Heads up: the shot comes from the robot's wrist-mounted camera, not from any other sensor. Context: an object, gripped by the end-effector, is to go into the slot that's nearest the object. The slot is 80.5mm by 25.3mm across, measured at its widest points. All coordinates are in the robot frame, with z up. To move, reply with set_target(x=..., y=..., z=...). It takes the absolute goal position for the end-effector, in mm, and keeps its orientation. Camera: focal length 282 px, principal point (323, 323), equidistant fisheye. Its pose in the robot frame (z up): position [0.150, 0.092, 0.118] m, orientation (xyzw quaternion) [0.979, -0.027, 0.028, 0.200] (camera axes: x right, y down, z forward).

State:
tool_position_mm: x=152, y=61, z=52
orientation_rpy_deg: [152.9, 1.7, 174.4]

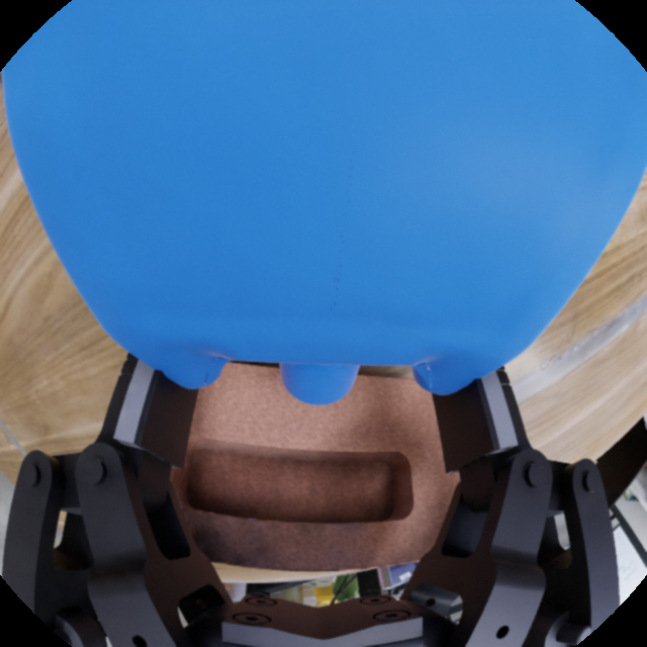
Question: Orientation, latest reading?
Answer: [152.9, 1.7, 174.4]
